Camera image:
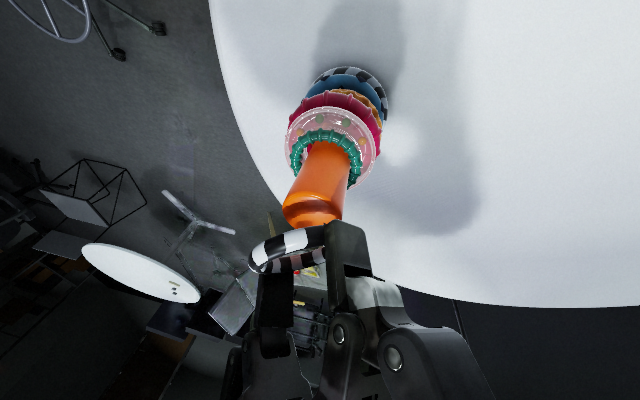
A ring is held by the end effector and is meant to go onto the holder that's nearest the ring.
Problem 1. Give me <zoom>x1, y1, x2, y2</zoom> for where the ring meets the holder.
<zoom>230, 140, 400, 310</zoom>
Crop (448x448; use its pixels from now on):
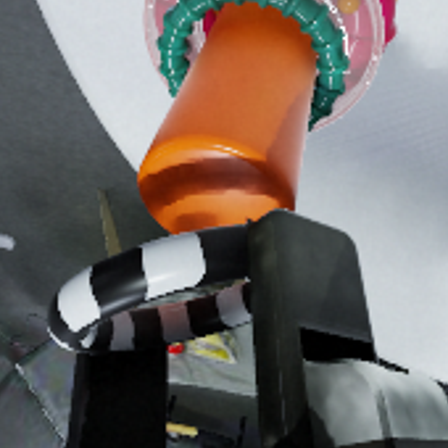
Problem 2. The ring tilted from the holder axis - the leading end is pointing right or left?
left
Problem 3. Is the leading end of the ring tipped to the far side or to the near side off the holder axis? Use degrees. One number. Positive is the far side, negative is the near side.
-16
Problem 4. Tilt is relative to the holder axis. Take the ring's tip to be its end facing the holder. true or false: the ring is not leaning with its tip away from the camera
true
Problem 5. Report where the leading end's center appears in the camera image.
(189, 271)
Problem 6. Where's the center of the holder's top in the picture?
(212, 205)
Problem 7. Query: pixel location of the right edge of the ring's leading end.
(308, 248)
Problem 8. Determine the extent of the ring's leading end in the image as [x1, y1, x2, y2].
[54, 218, 314, 311]
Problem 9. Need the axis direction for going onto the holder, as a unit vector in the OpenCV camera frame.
[0.20, -0.66, 0.72]
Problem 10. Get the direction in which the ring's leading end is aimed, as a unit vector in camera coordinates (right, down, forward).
[-0.24, -0.87, 0.43]
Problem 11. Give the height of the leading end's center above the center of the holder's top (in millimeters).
20
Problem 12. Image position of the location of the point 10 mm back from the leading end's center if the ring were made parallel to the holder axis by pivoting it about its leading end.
(176, 310)
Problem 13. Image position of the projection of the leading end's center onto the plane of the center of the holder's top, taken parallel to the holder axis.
(211, 204)
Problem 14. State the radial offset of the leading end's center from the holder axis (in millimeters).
0
